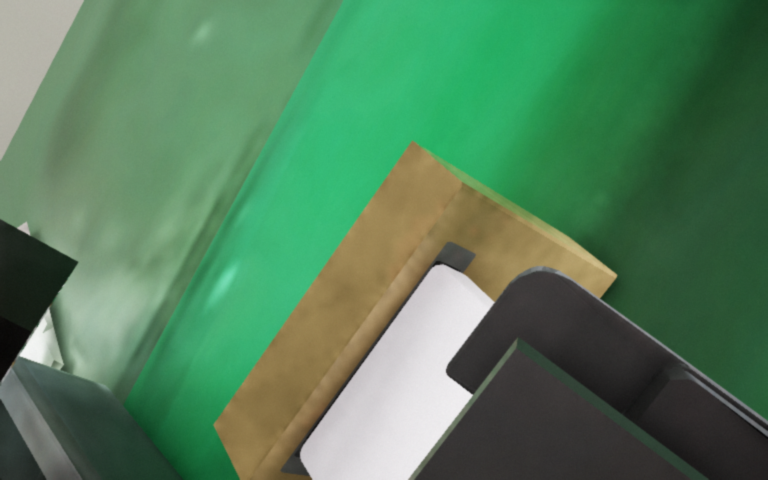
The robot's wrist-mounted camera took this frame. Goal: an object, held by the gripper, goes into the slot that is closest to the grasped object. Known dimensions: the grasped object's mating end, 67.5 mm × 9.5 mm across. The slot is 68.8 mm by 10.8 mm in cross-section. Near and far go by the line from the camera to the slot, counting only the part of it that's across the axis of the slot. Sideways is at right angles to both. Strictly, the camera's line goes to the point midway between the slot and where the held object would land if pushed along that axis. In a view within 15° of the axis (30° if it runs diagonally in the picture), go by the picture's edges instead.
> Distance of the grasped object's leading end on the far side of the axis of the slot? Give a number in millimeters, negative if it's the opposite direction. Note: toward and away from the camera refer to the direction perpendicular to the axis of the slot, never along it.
-1.8
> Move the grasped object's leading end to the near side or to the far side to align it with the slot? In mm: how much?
1.8 mm to the far side
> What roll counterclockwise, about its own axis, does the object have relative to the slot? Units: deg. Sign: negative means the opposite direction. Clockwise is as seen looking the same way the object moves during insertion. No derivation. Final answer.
0
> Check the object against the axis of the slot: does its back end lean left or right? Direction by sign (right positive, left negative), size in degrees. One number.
+1
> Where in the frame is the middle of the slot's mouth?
(376, 365)
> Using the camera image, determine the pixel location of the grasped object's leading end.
(375, 362)
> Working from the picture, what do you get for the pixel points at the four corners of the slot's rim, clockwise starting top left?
(437, 259), (461, 271), (320, 460), (293, 456)
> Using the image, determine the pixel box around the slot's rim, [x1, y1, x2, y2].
[293, 259, 461, 460]
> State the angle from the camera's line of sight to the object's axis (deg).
52
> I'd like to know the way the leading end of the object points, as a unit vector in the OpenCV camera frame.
[-0.50, -0.51, 0.70]
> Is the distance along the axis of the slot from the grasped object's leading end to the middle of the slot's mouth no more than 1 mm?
yes
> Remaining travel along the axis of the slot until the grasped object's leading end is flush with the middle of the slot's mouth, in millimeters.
0.7 mm
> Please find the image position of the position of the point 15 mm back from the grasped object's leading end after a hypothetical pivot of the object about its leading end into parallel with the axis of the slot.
(404, 398)
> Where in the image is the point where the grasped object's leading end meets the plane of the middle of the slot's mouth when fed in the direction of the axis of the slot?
(374, 360)
